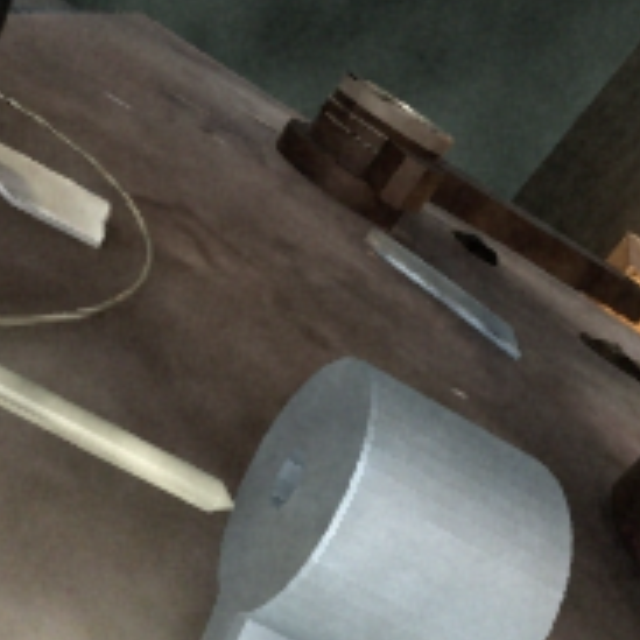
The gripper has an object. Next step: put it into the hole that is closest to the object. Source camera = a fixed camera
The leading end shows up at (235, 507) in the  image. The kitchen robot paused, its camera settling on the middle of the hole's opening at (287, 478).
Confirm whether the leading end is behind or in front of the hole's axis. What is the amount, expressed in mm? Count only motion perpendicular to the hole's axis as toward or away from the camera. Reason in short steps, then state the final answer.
Leading end at (235, 507), hole at (287, 478)
Gap along the axis ≈ 2.8 mm
Pushed straight in, it lands at (256, 518)
Its miss has a component of 10.6 px away from the viewer
Scale that way ≈ 3.02 px/mm
Offset = 10.6 / 3.02 = 3.5 mm
So: Behind, 3.5 mm
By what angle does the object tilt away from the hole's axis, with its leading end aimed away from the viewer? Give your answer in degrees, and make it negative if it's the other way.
1
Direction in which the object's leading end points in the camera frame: [0.86, 0.48, 0.17]
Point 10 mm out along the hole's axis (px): (211, 437)
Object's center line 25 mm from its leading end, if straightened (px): (40, 407)
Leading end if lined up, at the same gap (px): (266, 466)
